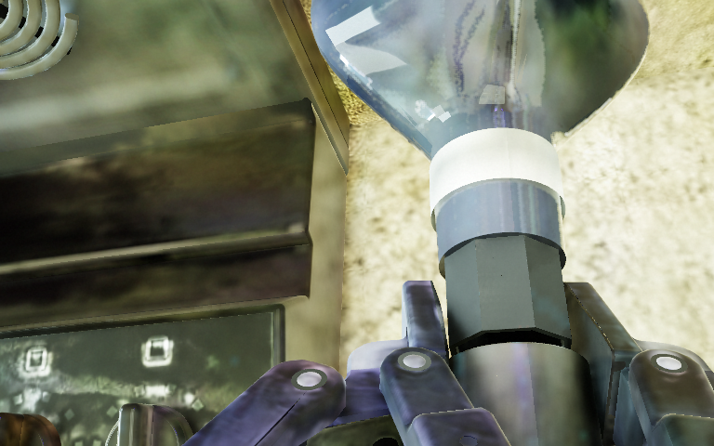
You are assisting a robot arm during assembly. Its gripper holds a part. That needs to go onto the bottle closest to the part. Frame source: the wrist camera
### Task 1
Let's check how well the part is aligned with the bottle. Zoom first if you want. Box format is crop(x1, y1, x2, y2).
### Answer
crop(410, 236, 620, 446)
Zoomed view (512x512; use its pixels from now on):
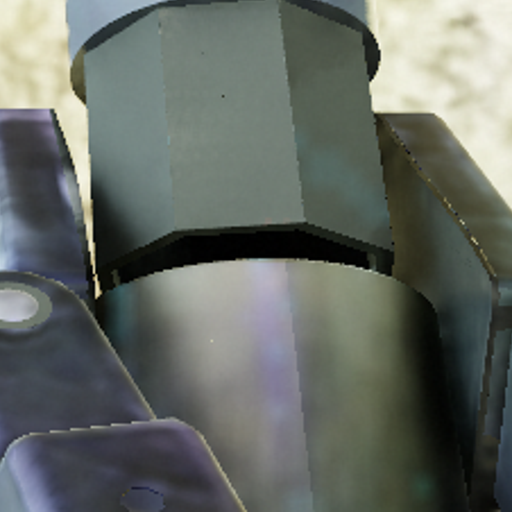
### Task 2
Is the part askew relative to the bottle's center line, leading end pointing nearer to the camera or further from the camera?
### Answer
Further
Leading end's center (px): (247, 333)
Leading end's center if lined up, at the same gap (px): (247, 320)
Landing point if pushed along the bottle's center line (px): (243, 297)
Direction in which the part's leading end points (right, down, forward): [0.03, -0.83, 0.56]
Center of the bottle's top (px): (243, 284)
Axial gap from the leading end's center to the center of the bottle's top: 3.3 mm
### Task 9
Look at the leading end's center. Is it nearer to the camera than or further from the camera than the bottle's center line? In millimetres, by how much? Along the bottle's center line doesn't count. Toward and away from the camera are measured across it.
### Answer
Further, 3.2 mm
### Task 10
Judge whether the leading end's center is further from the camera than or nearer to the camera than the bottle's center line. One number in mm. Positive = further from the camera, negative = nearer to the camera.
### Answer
3.2
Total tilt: 2°
